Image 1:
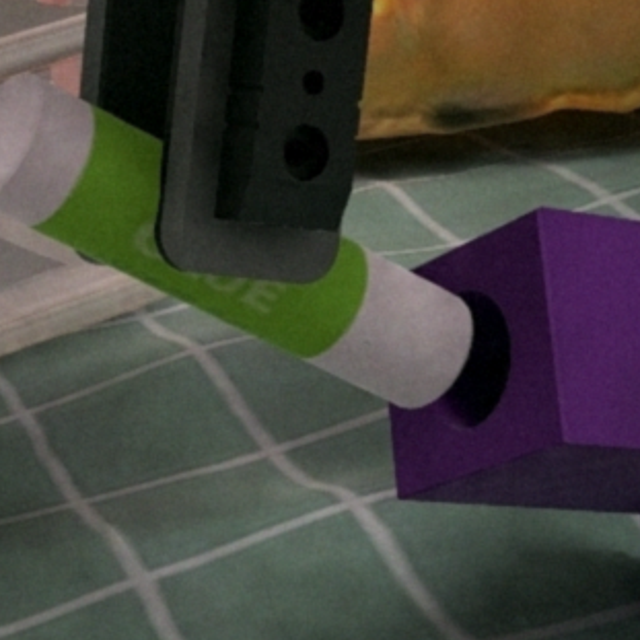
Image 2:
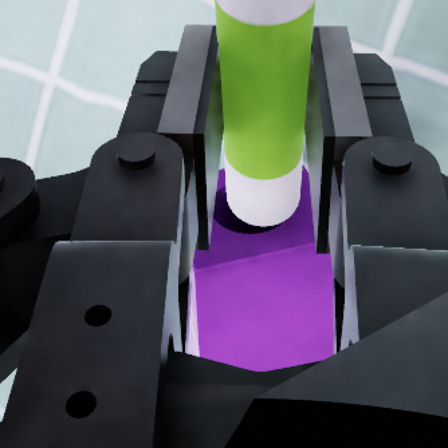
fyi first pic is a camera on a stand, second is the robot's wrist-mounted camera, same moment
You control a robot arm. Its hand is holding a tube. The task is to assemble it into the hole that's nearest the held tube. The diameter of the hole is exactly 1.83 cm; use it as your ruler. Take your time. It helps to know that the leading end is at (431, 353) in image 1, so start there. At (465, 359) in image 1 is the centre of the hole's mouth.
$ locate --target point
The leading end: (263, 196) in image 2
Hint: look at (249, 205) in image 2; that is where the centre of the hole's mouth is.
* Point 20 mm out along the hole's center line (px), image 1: (340, 347)
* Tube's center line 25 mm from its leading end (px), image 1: (287, 280)
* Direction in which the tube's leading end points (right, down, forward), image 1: [0.81, 0.36, 0.46]
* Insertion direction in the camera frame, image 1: [0.88, 0.07, 0.47]
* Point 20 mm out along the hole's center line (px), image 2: (249, 134)
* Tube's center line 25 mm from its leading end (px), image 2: (263, 128)
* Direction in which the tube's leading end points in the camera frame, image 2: [0.04, 0.65, 0.75]
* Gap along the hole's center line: 3.3 mm
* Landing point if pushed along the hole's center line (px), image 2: (263, 207)
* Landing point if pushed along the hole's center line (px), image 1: (451, 355)

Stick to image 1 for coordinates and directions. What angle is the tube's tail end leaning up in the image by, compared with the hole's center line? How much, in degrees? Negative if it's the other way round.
17

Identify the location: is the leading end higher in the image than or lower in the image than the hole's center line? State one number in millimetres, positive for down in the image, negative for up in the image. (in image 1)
-0.5

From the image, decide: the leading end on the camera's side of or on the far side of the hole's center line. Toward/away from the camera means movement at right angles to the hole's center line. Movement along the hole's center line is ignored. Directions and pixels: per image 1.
Far side

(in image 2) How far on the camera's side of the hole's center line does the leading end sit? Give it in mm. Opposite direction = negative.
0.5
